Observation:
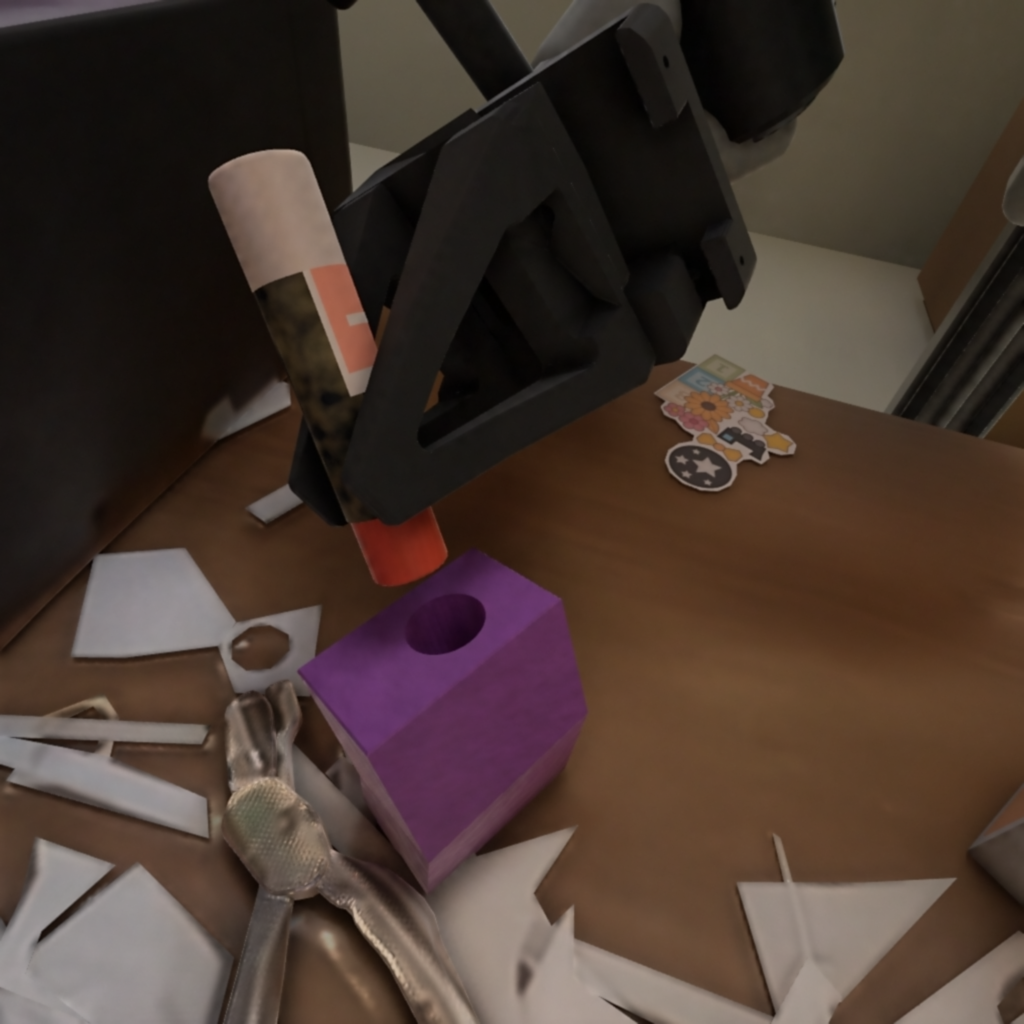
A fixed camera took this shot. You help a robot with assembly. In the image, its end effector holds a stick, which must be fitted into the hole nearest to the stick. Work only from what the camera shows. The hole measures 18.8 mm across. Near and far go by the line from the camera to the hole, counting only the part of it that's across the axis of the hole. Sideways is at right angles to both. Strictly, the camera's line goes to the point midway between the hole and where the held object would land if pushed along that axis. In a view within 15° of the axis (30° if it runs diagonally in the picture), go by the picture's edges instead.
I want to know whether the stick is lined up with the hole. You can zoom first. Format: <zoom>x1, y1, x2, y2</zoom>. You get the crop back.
<zoom>100, 200, 650, 750</zoom>
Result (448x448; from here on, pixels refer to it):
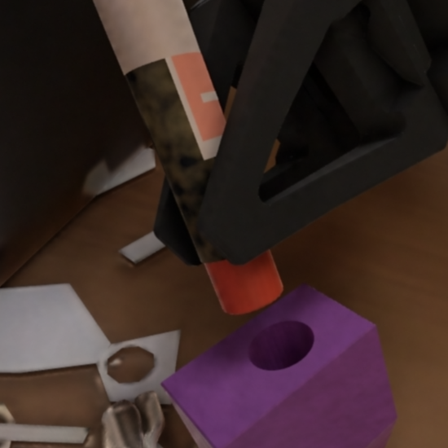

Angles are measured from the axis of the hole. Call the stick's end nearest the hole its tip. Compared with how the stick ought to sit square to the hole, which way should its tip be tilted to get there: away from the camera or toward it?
Away from the camera

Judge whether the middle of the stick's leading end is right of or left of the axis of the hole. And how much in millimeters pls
2.4 mm left

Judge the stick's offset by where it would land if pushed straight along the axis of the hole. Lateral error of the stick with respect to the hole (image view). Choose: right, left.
Left

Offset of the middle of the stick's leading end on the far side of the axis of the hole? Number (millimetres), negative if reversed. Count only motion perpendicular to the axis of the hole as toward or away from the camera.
4.6

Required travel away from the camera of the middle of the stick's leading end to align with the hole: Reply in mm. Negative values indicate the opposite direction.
-4.6
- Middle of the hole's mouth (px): (281,344)
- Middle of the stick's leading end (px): (254,300)
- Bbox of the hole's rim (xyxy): [248, 320, 314, 370]
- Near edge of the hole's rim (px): (290,366)
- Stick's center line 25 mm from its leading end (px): (220,213)
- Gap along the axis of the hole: 13.9 mm
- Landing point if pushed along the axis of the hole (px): (269,337)
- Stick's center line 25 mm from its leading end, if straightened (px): (223,222)
